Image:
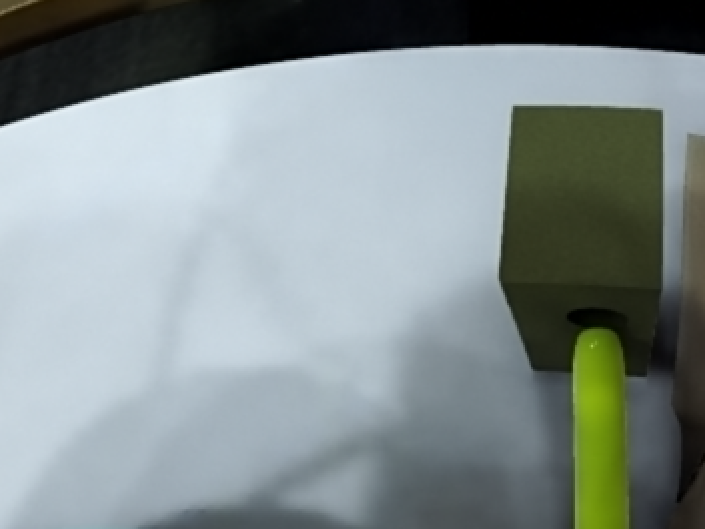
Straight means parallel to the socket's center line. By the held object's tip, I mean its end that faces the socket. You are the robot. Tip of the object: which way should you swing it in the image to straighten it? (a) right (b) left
a
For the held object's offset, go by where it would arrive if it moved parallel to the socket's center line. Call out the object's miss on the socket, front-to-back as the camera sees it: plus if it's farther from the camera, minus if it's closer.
+4.8 mm
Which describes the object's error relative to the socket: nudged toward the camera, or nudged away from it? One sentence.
It's nudged away from the camera.
